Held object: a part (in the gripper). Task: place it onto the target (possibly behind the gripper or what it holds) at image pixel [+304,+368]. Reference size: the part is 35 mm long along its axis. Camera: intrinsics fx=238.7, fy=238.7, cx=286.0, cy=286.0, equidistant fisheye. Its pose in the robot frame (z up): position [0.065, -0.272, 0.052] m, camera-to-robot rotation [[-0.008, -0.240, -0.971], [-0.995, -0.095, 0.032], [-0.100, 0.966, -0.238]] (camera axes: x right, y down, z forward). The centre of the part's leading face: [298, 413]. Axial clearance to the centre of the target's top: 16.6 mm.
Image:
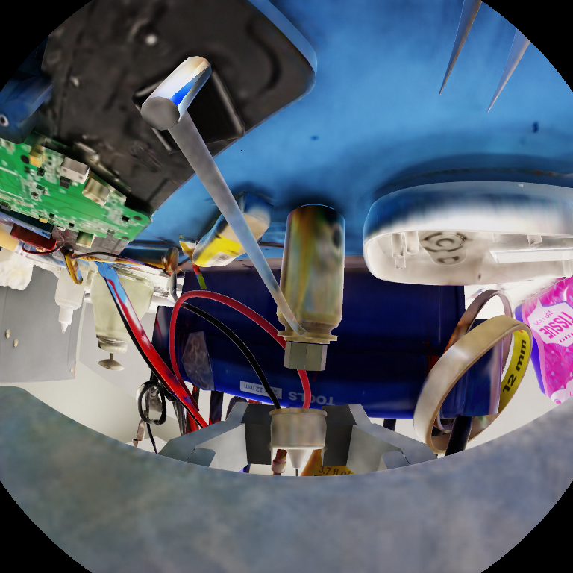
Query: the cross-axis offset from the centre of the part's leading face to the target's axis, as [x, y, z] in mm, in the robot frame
[1.9, -0.2, 0.0]
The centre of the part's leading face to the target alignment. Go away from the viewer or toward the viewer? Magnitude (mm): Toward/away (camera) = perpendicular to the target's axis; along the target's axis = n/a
Can't tell exactly from this view: somewhere between 13 mm toward and 3 mm away. I'd look again from closer, or from another side.
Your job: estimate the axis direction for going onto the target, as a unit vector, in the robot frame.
[0.00, 0.00, -1.00]
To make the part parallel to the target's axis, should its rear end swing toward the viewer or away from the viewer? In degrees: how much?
28° away
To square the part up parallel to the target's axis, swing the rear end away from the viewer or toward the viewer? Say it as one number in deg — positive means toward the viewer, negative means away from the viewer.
-28
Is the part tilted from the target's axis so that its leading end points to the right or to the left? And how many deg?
5° left
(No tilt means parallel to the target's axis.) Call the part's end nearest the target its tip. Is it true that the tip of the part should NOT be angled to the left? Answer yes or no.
yes
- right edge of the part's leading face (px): [326, 413]
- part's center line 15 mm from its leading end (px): [297, 455]
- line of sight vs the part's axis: 79°
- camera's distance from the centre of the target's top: 8.1 cm
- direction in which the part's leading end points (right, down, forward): [0.04, -0.75, 0.67]
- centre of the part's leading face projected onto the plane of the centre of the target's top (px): [303, 367]
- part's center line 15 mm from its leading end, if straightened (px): [293, 451]
